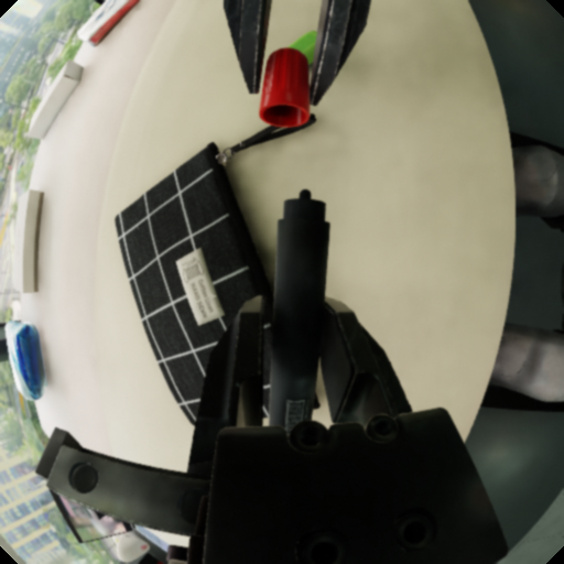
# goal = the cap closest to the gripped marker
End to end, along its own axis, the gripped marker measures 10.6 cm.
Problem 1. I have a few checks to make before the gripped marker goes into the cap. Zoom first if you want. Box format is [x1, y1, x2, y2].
[140, 50, 430, 340]
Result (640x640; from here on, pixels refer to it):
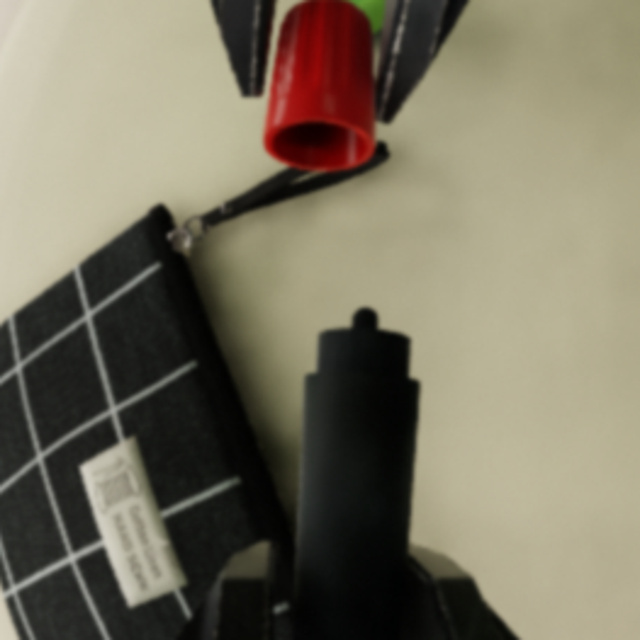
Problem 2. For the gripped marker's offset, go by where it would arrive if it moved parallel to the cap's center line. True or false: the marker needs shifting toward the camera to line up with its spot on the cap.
True
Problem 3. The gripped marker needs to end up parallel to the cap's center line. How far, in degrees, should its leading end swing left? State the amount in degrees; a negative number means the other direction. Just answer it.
0
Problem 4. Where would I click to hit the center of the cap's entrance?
(319, 146)
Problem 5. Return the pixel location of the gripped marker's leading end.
(365, 307)
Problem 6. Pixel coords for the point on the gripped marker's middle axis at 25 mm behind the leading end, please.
(357, 457)
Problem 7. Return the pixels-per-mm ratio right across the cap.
5.8
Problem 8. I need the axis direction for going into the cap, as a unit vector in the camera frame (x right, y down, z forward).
[0.05, -1.00, -0.08]
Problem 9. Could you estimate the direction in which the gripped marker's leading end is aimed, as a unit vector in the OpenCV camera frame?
[0.05, -0.99, -0.11]
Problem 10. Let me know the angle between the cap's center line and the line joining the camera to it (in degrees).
59
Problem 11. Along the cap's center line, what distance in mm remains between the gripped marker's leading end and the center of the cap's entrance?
29.6 mm
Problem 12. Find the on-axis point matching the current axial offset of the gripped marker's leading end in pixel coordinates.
(309, 301)
